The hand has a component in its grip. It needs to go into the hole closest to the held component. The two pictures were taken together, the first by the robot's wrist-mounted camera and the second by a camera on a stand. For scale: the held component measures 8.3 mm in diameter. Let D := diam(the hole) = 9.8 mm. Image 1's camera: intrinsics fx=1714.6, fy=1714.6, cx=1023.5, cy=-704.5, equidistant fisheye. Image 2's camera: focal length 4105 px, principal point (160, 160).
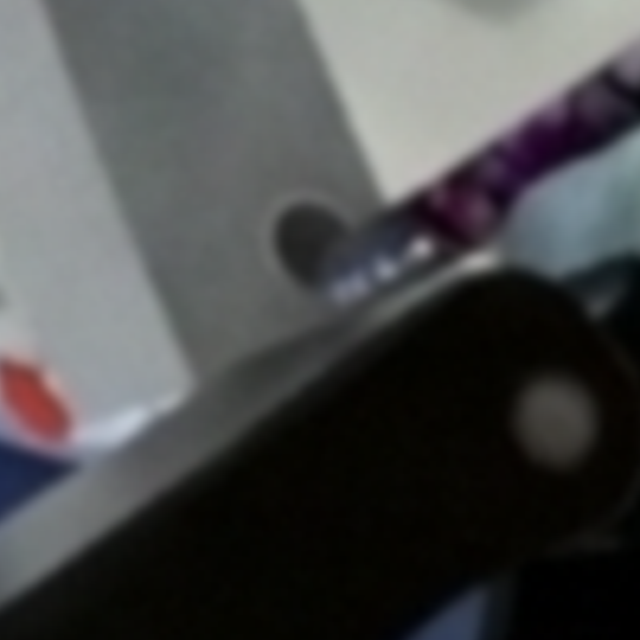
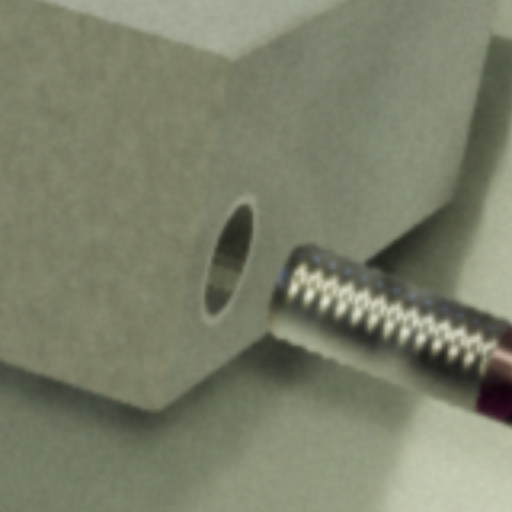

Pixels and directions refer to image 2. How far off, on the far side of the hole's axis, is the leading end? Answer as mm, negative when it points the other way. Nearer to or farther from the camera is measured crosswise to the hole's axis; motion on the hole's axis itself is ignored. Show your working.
Image 2: leading end at (282, 286), hole at (229, 259)
Image 1: leading end at (352, 279), hole at (314, 245)
Let g be the gap along the axis, d the offset away from image 2's camera, and s the offset downward in image 2
s ≈ 0.7 mm
In image 2 it looks 4.8 mm out along the axis: 0.96 g + 0.29 d = 4.8
In image 1 it looks 4.8 mm across the axis (down is positive): -0.91 d + 0.42 s = 4.8
Solving: g = 6.5 mm, d = -5.0 mm
So: -5.0

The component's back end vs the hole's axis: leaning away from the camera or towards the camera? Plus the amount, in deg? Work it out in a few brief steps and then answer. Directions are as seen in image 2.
If it were straight, the component would be seen about 74° from end-on
It's seen about 81° from end-on
Its back end leans 81 - 74 = 7° away from the camera, so its leading end points towards the camera
So: 7° away

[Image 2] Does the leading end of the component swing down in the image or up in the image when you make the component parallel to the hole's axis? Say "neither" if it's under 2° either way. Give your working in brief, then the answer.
Leading end at (282, 286)
10 mm back along its center line: (395, 330)
If it were straight, that would be at (395, 322)
The difference has a component of 7.9 px down in the image
At about 12.26 px/mm, that's 7.9 / 12.26 = 0.6 mm
Its back end leans asin(0.6 / 10) = 3° that way, so its leading end points up in the image
So: down
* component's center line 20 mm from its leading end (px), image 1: (451, 217)
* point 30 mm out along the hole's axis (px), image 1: (447, 181)
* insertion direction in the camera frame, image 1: [-0.70, 0.59, 0.41]
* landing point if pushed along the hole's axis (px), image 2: (209, 262)
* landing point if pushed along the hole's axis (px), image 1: (326, 290)
